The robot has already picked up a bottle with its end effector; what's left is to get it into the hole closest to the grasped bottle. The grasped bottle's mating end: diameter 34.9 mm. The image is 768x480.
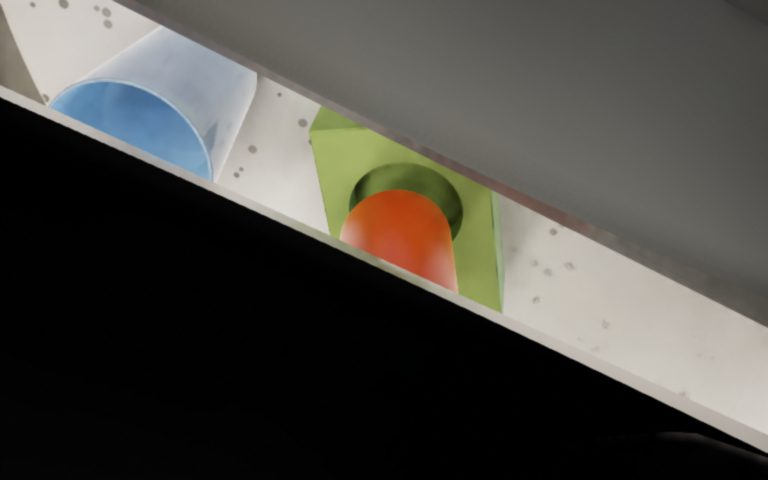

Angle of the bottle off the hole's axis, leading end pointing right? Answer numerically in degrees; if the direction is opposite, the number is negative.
-8.6
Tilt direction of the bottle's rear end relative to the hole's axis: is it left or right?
right
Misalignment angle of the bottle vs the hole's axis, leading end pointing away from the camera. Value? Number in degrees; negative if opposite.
11.7
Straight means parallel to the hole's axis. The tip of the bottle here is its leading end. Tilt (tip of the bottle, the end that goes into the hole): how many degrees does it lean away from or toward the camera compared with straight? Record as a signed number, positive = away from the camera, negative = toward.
11.7°
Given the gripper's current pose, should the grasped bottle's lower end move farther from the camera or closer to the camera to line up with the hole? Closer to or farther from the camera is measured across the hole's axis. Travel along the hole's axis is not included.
closer
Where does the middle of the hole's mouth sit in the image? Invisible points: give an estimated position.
(405, 212)
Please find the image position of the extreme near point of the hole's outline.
(417, 163)
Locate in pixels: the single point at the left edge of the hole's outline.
(349, 199)
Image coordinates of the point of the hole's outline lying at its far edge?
(394, 257)
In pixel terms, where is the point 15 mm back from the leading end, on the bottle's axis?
(398, 260)
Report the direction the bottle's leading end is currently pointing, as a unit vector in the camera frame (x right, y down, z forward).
[-0.04, -0.40, 0.91]
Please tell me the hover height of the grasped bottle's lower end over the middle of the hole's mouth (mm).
7.6 mm
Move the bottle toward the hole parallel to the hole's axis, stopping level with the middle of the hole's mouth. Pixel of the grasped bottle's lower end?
(398, 226)
